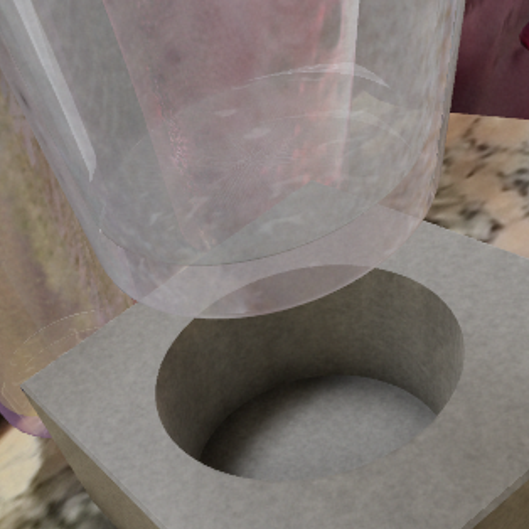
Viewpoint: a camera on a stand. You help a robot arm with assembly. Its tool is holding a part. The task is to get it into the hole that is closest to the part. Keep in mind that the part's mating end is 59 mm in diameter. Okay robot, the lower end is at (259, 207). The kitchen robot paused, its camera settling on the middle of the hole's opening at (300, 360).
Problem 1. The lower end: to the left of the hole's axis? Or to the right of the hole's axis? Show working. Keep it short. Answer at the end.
Lower end at (259, 207), hole at (300, 360)
Gap along the axis ≈ 32.6 mm
Pushed straight in, it lands at (287, 359)
Its miss has a component of 12.0 px to the left
Scale that way ≈ 5.05 px/mm
Offset = 12.0 / 5.05 = 2.4 mm
Answer: left

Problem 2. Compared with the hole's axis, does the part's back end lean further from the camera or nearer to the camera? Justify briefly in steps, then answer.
If it were straight, the part would be seen about 61° from end-on
It's seen about 58° from end-on
Its back end leans 61 - 58 = 3° nearer to the camera, so its lower end points further from the camera
Answer: nearer

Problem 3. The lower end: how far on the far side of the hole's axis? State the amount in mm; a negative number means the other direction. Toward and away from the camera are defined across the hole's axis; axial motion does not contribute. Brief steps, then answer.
Lower end at (259, 207), hole at (300, 360)
Gap along the axis ≈ 32.6 mm
Pushed straight in, it lands at (287, 359)
Its miss has a component of 3.7 px further from the camera
Scale that way ≈ 3.33 px/mm
Offset = 3.7 / 3.33 = 1.1 mm
Answer: 1.1

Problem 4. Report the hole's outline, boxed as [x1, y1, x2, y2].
[156, 264, 463, 480]

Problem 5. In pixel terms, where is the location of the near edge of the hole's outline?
(321, 477)

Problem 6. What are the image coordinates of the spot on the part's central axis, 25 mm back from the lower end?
(229, 34)

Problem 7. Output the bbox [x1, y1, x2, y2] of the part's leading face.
[103, 111, 437, 326]

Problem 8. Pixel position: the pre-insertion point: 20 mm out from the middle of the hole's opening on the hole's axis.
(285, 274)

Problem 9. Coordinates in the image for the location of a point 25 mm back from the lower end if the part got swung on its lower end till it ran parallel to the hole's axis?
(227, 30)

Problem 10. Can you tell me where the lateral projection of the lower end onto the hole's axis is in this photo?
(274, 207)

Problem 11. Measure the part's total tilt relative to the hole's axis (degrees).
3°
